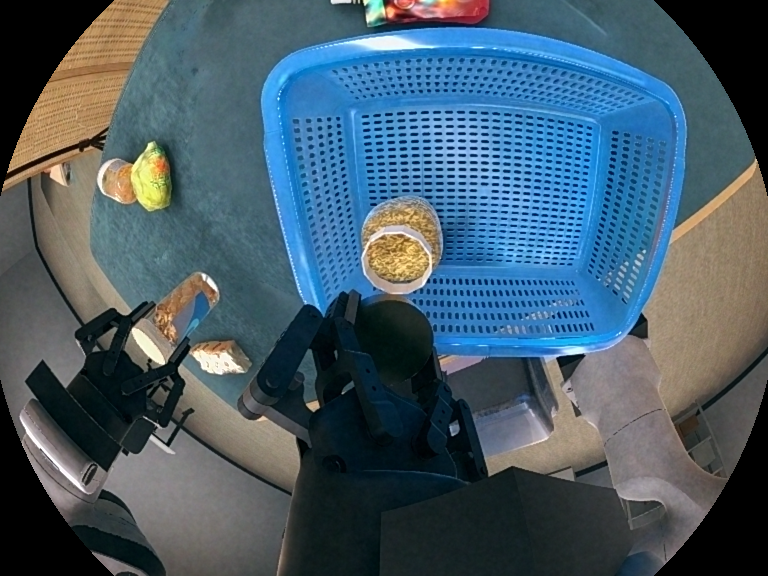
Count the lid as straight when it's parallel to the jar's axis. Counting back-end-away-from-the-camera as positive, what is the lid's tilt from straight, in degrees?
-22 degrees
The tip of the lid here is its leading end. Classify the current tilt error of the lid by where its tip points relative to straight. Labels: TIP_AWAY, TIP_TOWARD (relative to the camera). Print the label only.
TIP_AWAY
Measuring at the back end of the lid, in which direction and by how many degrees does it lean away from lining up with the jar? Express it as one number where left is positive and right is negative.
-16°
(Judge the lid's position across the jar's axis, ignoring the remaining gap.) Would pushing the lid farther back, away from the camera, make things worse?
Yes
